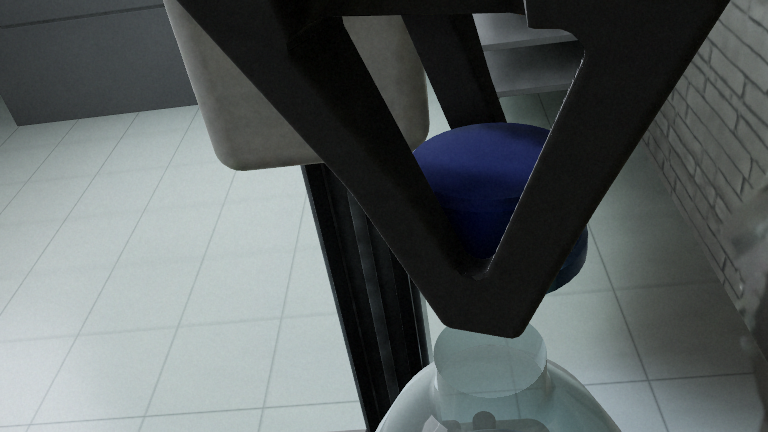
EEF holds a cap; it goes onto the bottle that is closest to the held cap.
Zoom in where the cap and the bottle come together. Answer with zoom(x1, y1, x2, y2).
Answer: zoom(360, 82, 710, 432)
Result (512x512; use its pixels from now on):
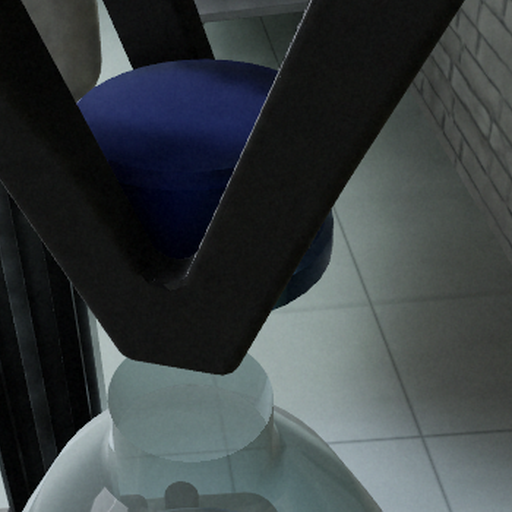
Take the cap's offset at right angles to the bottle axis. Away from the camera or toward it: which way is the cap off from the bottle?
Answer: toward
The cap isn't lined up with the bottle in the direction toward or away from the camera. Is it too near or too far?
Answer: Too near
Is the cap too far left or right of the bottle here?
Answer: right
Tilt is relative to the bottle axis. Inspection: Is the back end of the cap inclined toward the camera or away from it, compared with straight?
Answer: The back end is inclined 4.9° away from the camera.
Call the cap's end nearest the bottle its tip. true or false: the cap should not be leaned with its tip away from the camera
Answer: false
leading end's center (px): [196, 240]
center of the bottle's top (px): [189, 394]
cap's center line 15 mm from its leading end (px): [193, 144]
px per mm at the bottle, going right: 6.4
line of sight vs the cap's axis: 55.0°
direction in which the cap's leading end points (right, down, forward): [0.12, 0.84, 0.52]
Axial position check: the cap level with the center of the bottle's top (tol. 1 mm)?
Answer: no
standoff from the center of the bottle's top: 32.8 mm
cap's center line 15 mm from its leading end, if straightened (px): [192, 149]
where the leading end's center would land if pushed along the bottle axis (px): [204, 400]
